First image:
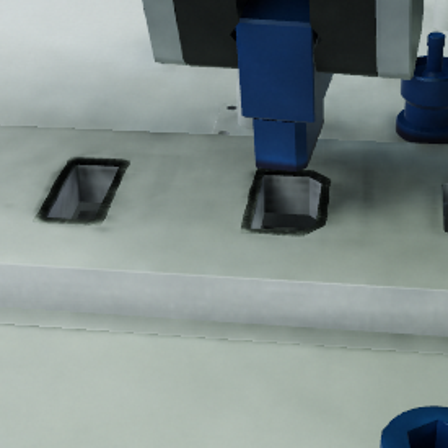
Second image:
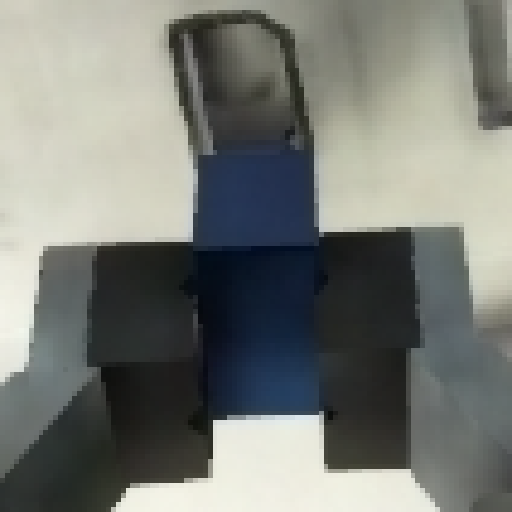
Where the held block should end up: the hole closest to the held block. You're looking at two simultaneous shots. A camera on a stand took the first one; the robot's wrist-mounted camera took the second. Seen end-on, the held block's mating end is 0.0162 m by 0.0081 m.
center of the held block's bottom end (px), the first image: (291, 142)
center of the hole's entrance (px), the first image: (288, 200)
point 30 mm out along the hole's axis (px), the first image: (288, 38)
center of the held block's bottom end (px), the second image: (262, 203)
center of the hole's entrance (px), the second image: (244, 106)
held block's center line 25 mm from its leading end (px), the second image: (261, 349)
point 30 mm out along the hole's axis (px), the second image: (242, 230)
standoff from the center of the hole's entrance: 14.1 mm
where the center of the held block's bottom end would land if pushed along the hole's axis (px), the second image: (261, 147)
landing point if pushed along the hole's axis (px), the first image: (291, 216)
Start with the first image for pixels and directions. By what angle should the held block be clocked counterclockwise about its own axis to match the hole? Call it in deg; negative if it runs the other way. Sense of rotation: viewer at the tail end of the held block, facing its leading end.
7.3
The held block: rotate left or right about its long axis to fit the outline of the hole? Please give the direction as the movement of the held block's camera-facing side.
right
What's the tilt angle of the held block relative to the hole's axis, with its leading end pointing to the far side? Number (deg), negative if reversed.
6.3
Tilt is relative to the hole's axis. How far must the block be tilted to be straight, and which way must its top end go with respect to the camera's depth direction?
6.3 degrees, top end away from the camera
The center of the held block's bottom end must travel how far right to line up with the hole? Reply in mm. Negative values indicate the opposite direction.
-0.5
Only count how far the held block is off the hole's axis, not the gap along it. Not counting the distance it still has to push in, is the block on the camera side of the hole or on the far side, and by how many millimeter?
On the camera side, 5.6 mm.
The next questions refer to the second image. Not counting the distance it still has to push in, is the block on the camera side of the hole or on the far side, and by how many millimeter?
On the far side, 5.2 mm.
